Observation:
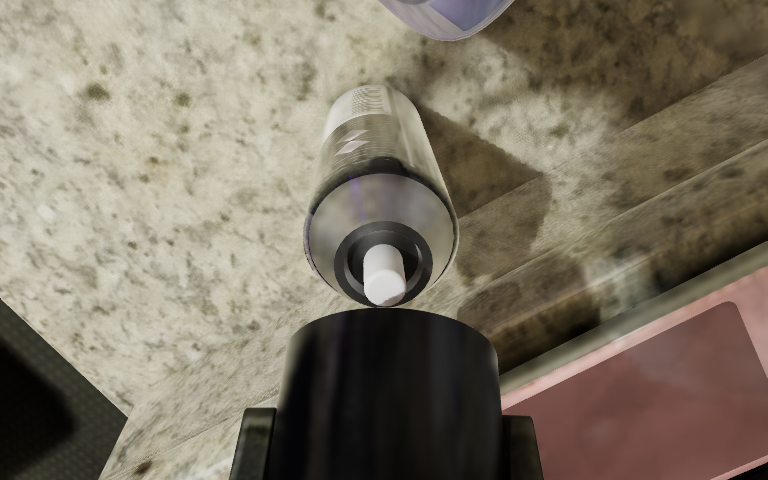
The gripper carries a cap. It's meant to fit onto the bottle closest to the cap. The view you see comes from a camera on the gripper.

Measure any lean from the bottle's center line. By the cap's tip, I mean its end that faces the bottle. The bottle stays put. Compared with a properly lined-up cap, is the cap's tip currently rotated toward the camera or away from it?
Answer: The tip is rotated 25.5° toward the camera.
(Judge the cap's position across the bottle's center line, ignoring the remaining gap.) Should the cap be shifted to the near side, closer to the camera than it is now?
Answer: Yes
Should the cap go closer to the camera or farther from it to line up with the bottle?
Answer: Closer
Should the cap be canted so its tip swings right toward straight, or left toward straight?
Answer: Left
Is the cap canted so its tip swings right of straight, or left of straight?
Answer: Right
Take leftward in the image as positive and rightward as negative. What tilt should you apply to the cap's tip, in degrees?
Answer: 5.9°
